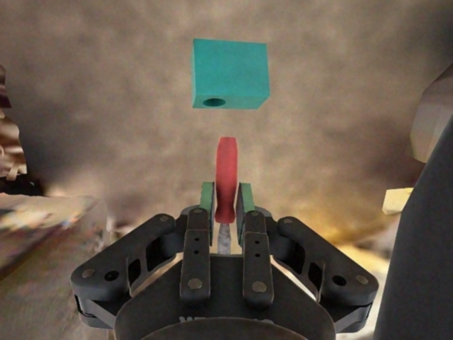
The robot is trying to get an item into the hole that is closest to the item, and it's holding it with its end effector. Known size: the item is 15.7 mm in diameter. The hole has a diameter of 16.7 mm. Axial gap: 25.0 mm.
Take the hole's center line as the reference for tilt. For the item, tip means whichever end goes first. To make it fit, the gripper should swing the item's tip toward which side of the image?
Left

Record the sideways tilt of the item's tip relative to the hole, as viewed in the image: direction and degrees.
Right, 5°

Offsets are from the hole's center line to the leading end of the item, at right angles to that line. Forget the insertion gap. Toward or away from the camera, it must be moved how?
Toward the camera

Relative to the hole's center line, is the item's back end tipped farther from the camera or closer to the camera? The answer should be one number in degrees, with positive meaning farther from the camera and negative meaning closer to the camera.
+7

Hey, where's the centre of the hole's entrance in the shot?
(214, 102)

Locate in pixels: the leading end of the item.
(227, 137)

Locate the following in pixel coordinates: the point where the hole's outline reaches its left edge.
(202, 103)

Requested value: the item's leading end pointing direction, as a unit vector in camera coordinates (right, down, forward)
[0.03, -1.00, -0.01]

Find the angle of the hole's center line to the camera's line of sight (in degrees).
70

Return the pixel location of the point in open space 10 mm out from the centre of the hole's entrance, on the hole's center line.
(215, 116)

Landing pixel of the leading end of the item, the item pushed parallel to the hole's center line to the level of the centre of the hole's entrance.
(226, 105)

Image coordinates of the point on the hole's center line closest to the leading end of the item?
(216, 136)

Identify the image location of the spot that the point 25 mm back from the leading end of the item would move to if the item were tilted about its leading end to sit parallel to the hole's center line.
(229, 171)

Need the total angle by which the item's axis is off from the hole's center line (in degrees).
9
